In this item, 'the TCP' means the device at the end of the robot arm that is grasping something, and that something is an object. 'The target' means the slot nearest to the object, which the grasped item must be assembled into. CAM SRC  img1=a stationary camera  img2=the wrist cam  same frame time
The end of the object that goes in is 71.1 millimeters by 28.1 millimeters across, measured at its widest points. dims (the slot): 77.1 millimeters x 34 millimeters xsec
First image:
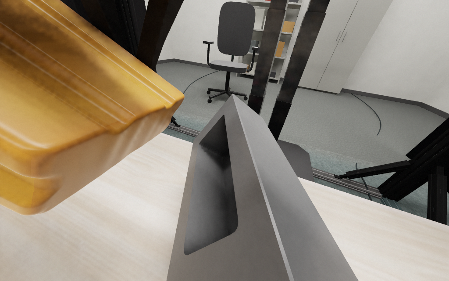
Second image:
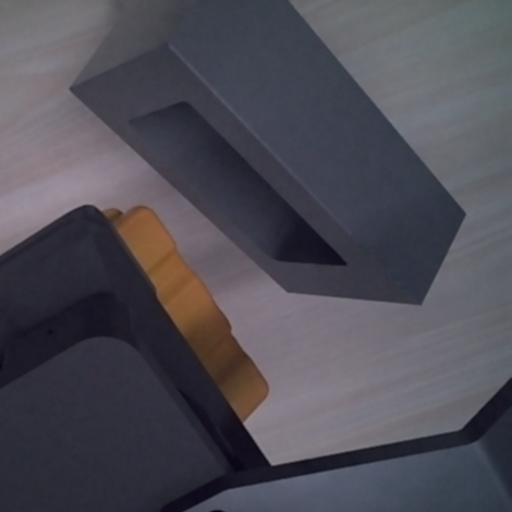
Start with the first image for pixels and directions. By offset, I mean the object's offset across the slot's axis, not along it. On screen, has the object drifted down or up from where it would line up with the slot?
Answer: Down
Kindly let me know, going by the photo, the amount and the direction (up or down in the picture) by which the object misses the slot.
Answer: Down, 1.0 mm
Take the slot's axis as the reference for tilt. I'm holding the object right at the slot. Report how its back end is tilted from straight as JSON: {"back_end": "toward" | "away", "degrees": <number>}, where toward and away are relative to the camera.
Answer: {"back_end": "away", "degrees": 14}
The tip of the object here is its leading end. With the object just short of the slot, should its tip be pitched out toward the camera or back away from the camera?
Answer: Back away from the camera
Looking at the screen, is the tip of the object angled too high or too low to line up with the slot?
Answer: Too low
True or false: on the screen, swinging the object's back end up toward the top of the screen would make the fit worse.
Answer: True
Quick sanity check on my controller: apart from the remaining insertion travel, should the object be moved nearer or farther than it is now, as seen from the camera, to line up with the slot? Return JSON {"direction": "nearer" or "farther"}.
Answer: {"direction": "farther"}
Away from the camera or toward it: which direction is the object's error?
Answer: Toward the camera.
